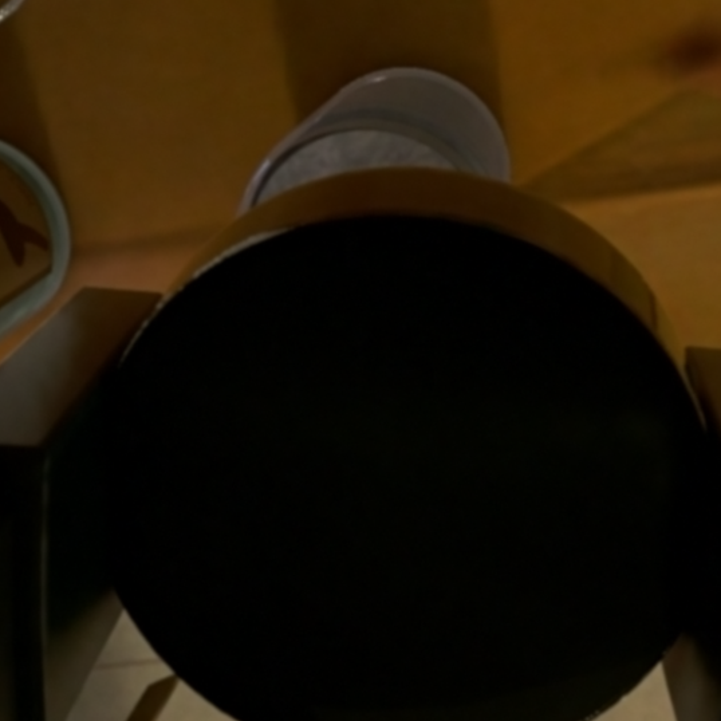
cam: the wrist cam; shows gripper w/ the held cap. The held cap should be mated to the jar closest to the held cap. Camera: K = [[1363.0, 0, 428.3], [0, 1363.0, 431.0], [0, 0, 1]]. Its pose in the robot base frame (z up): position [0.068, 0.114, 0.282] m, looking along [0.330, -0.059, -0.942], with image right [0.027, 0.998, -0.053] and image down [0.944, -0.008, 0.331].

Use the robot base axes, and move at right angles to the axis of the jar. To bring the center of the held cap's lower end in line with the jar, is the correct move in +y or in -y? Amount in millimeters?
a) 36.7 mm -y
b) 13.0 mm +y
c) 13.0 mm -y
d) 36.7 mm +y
c
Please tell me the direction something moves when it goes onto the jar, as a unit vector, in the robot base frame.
[0.00, 0.00, -1.00]
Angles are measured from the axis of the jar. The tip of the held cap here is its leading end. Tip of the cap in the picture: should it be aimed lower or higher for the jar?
lower
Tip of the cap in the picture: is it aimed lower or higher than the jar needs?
higher
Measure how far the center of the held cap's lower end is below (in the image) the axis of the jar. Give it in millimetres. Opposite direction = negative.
-6.0
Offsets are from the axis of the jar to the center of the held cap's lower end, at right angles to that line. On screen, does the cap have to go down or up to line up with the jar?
Down
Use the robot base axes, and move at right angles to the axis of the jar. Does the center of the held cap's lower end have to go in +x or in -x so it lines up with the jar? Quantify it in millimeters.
+x, 5.7 mm
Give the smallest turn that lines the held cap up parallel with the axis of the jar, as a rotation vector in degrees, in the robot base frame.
[-1, -6, 0]
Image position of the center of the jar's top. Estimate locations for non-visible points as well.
[369, 255]
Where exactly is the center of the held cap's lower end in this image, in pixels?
[412, 443]
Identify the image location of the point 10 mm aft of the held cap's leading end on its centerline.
[402, 503]
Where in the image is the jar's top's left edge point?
[246, 253]
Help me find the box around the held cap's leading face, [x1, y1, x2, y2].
[132, 165, 696, 676]
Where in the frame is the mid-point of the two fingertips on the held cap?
[411, 431]
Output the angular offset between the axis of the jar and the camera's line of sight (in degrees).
13.2°
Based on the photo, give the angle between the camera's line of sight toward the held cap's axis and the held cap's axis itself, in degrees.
26.2°
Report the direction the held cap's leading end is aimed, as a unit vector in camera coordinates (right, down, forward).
[0.06, -0.43, 0.90]
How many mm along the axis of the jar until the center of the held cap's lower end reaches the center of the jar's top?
Hard to tell when looking along the axis: probably 85 to 106 mm. A look from the side would help.
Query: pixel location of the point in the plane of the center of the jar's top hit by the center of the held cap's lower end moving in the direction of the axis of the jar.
[455, 215]
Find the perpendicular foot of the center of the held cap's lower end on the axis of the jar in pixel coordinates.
[254, 511]
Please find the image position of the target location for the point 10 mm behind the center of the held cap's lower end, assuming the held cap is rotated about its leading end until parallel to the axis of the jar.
[403, 490]
